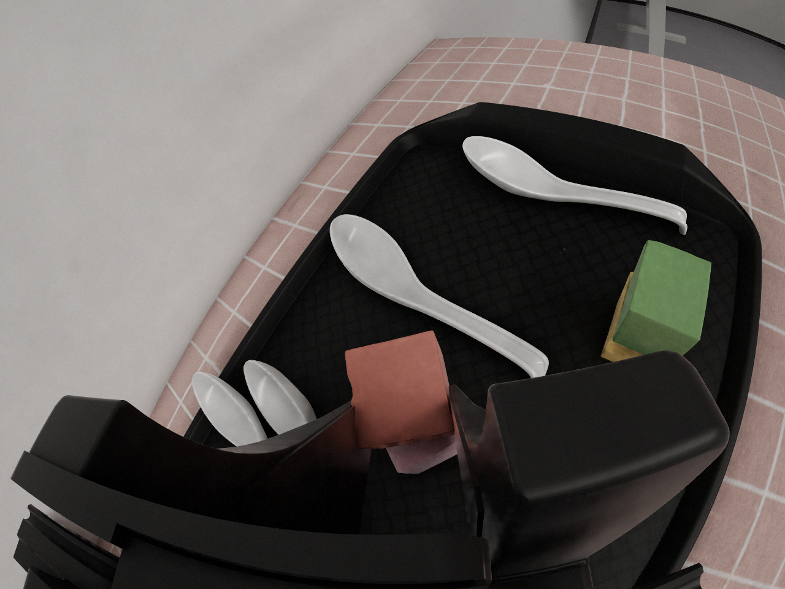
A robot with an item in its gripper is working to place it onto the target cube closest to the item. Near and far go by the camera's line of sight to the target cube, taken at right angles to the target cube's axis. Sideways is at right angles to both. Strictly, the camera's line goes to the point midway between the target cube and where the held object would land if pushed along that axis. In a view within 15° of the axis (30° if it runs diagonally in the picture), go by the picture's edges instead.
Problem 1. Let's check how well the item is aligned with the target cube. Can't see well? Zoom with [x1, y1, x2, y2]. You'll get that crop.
[270, 300, 530, 560]
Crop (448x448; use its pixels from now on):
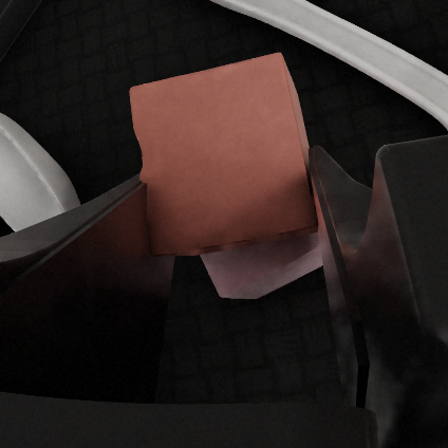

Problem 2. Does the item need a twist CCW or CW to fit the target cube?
It needs a 17.0° twist CCW.

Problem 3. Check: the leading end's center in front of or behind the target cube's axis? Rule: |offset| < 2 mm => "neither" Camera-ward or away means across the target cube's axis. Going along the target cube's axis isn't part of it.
Behind

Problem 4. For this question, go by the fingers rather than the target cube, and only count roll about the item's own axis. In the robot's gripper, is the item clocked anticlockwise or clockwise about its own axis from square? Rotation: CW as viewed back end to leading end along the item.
Anticlockwise

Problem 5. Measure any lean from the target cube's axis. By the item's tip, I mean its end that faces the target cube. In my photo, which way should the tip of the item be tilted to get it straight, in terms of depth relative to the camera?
Toward the camera

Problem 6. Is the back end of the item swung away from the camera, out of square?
No

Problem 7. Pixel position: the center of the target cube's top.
[248, 212]

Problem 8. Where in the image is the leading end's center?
[245, 173]

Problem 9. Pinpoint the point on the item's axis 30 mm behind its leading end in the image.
[217, 155]

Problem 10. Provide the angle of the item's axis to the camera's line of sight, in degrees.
12.8°

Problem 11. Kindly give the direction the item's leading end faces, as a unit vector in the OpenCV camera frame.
[0.24, 0.41, 0.88]

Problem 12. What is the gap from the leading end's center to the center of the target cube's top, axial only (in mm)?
6.7 mm

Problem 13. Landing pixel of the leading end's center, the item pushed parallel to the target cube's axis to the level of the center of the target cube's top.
[253, 178]

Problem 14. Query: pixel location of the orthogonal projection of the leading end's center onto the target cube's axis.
[240, 208]
